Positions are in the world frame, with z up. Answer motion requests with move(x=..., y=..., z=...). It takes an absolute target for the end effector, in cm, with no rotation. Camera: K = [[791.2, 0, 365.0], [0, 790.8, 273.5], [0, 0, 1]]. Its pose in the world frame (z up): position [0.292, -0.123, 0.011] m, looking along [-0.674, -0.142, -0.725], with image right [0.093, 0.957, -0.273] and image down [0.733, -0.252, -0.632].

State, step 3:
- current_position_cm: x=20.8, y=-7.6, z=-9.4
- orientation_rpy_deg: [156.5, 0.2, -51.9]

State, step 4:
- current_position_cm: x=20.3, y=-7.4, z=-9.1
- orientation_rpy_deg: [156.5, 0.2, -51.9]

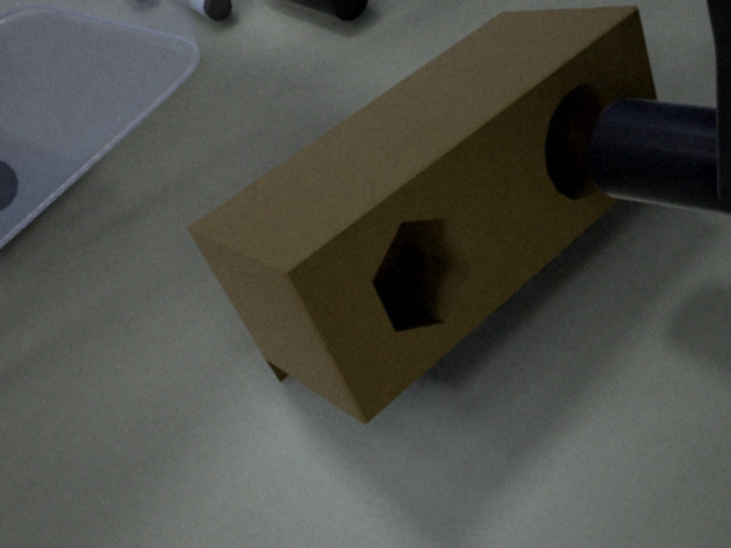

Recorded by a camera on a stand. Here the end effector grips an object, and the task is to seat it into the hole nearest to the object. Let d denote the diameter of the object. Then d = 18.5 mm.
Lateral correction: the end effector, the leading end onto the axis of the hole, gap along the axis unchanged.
move(x=20.3, y=-7.4, z=-9.1)
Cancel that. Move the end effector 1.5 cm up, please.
move(x=20.3, y=-7.4, z=-7.6)
